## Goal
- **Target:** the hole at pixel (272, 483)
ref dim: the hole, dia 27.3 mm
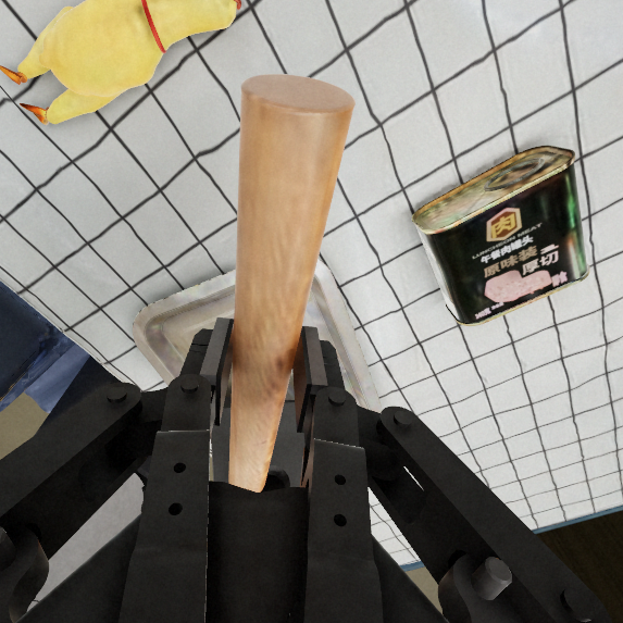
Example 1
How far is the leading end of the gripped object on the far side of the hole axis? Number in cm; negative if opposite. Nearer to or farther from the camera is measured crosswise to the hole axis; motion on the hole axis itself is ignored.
-0.7

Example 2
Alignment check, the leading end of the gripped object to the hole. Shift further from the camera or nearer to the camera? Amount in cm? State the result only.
Further, 0.7 cm

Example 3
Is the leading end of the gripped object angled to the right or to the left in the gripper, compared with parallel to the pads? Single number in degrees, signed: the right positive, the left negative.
0

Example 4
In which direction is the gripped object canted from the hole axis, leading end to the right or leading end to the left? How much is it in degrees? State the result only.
Right, 1 degree

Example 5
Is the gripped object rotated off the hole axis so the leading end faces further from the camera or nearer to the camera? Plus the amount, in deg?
Further, 1 degree

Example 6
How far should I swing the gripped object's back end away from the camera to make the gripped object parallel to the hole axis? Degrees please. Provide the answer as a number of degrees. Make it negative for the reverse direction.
1
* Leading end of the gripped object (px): (247, 478)
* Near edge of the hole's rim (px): (267, 502)
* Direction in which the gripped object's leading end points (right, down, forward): [-0.11, 0.66, 0.75]
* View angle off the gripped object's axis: 19 degrees
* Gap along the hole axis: 1.4 cm
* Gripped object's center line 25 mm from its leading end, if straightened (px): (249, 464)
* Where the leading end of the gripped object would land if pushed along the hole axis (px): (246, 485)
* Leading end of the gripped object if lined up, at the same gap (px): (274, 476)
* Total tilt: 1 degree
